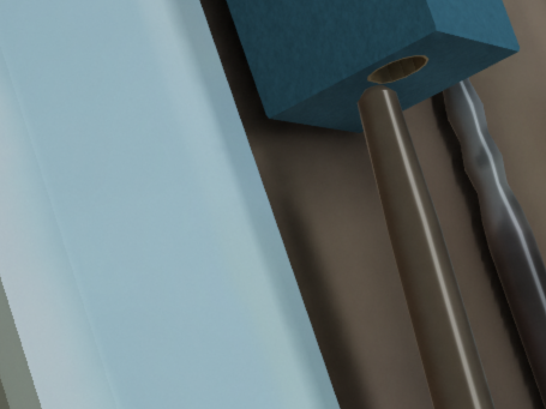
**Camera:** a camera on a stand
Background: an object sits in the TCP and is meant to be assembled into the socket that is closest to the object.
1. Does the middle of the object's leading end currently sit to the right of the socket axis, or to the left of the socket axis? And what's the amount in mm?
Left, 4 mm
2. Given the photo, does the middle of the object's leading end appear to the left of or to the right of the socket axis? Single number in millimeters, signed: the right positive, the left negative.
-4
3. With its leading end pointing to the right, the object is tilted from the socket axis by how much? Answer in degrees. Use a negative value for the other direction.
4
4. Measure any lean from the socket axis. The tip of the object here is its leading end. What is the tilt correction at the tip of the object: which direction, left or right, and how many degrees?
Left, 4°
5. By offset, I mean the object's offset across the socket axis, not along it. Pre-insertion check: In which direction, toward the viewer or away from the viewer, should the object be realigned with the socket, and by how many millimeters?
Away from the viewer, 9 mm
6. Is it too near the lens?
Yes
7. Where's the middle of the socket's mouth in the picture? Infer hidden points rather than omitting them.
x=398, y=69
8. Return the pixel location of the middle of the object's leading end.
x=373, y=88
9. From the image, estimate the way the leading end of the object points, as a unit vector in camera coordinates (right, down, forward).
[-0.27, -0.95, 0.17]
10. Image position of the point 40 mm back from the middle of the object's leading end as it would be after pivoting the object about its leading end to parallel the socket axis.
x=465, y=343
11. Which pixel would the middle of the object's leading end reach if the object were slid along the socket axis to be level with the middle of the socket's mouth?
x=364, y=63
